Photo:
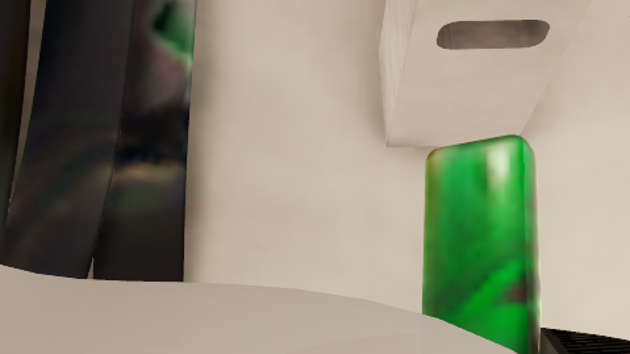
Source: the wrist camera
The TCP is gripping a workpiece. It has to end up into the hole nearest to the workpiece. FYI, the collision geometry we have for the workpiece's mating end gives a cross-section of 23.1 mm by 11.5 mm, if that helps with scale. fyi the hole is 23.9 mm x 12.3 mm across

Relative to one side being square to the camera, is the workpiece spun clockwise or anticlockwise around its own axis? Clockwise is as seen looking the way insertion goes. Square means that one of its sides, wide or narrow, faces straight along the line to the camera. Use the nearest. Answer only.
Anticlockwise

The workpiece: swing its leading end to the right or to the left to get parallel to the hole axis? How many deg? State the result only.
Left, 6 deg

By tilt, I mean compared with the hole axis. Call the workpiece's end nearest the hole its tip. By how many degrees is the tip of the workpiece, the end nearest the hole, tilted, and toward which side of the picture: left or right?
6° to the right

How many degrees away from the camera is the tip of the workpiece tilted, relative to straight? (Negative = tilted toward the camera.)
8°

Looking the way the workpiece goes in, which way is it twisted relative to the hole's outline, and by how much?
Counterclockwise, 31°

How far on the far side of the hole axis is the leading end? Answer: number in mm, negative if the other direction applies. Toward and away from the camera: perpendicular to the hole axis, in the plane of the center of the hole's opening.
3

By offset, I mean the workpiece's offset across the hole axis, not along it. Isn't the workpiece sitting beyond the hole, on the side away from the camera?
Yes
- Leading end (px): (480, 146)
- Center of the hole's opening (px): (492, 35)
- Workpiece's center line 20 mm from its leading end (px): (479, 234)
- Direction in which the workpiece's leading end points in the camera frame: [0.03, -0.92, 0.38]
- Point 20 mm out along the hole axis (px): (503, 122)
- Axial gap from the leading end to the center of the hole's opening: 24 mm
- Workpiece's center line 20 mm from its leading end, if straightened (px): (490, 238)
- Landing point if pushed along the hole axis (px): (469, 44)
